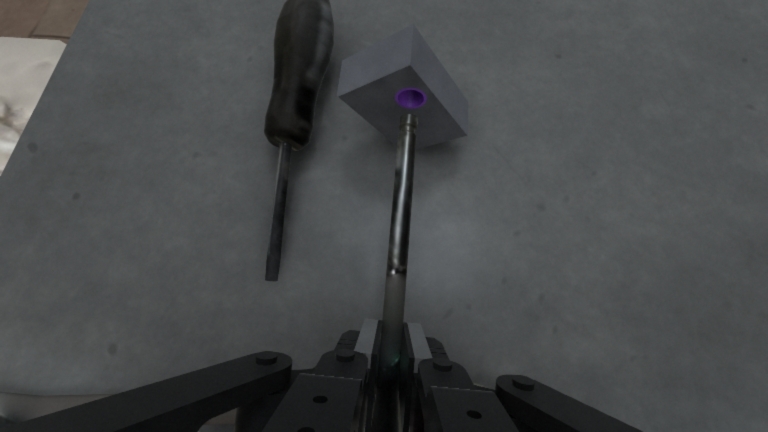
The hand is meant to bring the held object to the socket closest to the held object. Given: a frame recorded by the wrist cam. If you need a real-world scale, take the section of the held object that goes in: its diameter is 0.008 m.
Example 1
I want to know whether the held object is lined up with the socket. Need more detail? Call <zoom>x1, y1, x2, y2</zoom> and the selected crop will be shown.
<zoom>340, 40, 470, 170</zoom>
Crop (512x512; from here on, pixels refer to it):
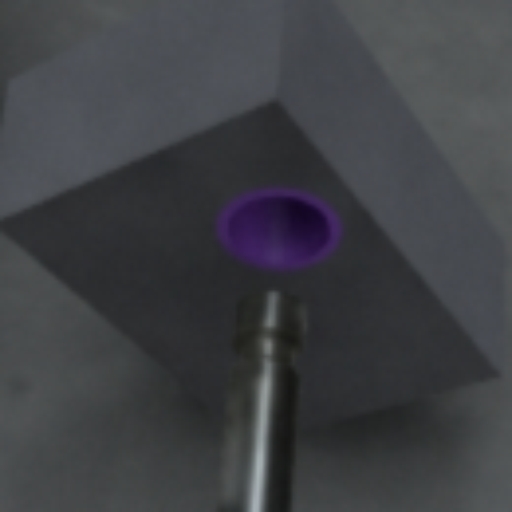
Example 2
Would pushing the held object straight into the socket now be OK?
Not yet. Swing the held object's tail end 4° closer to the camera, pivoting on its leading end. Then push it straight in.
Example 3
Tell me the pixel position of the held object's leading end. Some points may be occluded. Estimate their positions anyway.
[270, 307]
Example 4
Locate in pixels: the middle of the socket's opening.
[278, 230]
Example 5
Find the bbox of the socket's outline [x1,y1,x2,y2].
[228, 196, 330, 263]
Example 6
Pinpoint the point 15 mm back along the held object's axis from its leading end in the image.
[261, 429]
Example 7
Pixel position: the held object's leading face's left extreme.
[235, 305]
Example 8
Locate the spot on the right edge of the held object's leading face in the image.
[306, 309]
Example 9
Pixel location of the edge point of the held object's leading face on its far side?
[269, 326]
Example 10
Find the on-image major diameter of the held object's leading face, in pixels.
71
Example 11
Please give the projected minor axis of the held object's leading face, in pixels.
39
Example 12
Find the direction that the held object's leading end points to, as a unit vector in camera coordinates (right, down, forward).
[0.09, -0.96, 0.26]
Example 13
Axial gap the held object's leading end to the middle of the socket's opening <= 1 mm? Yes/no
No
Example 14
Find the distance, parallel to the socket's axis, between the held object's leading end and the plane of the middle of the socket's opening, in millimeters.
10.0 mm
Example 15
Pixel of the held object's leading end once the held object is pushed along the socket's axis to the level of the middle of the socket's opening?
[276, 233]
